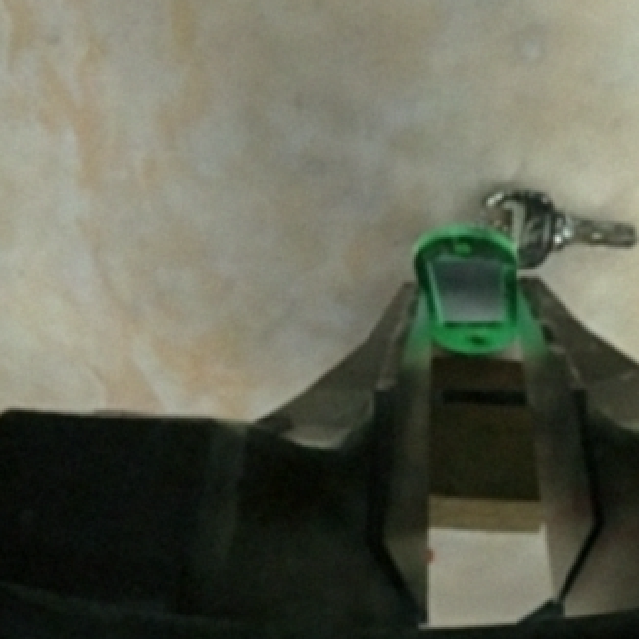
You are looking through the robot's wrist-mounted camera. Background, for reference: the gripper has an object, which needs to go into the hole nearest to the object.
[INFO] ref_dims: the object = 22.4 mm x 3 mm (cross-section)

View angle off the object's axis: 28.4 deg

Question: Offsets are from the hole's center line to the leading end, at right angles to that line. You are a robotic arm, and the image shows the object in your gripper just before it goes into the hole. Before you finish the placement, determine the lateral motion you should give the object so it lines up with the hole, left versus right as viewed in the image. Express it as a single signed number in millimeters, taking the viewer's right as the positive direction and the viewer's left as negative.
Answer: +0.9 mm

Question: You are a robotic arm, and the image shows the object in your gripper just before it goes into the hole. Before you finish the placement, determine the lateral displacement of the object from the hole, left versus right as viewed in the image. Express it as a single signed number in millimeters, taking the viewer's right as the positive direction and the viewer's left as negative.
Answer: -0.9 mm
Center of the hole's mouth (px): (484, 397)
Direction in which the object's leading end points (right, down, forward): [0.10, 0.63, 0.77]
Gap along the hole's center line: 11.7 mm

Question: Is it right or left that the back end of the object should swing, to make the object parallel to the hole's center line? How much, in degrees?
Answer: 1.6 deg right

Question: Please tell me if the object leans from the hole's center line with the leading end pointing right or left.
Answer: Right

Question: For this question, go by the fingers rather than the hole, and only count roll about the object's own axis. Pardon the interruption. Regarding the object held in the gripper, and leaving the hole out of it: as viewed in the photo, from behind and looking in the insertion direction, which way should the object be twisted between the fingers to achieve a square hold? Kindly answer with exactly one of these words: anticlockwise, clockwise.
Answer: anticlockwise

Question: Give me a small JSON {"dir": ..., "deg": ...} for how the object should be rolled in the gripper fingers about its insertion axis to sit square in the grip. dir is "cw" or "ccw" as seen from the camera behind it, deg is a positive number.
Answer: {"dir": "ccw", "deg": 4.6}
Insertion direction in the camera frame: [0.07, 0.64, 0.77]
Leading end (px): (477, 348)

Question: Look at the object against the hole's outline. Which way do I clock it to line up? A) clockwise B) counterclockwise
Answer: A

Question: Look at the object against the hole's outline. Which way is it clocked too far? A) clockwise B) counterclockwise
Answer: B

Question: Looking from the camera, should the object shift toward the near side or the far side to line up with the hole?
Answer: Near side

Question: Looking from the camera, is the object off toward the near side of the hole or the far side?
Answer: Far side
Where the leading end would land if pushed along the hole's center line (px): (478, 369)
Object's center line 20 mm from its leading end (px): (471, 308)
